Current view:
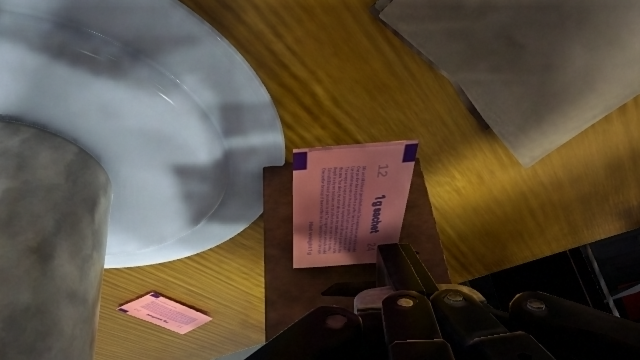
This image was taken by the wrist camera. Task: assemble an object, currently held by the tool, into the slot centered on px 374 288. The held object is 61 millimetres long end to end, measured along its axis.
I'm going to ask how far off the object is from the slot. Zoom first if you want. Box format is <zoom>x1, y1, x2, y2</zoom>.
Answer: <zoom>170, 60, 470, 360</zoom>
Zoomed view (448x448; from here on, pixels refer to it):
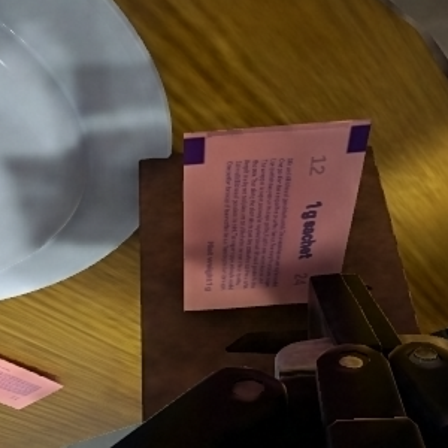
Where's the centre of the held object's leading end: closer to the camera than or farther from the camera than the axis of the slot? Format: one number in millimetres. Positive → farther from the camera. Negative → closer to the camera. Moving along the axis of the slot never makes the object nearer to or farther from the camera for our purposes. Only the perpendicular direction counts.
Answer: 1.0
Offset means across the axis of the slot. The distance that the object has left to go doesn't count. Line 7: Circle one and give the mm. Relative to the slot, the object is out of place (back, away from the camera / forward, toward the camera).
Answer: Back, away from the camera, 1.0 mm
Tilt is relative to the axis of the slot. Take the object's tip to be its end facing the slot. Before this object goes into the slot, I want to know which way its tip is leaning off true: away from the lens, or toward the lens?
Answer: Toward the lens
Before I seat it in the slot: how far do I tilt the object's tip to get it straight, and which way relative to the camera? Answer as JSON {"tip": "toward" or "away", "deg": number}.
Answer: {"tip": "away", "deg": 2}
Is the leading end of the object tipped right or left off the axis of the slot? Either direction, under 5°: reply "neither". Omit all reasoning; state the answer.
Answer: neither
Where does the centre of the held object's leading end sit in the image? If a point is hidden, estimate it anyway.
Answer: (260, 305)
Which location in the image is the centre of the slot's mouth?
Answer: (305, 341)
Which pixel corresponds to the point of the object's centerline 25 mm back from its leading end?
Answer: (267, 245)
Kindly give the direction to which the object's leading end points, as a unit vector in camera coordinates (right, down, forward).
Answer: [-0.02, 0.63, 0.77]
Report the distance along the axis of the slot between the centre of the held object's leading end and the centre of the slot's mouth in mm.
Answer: 10.2 mm
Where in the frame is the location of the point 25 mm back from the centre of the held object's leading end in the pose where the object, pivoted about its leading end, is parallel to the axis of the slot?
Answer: (269, 249)
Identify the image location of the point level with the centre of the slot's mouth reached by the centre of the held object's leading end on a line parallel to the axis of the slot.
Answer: (257, 325)
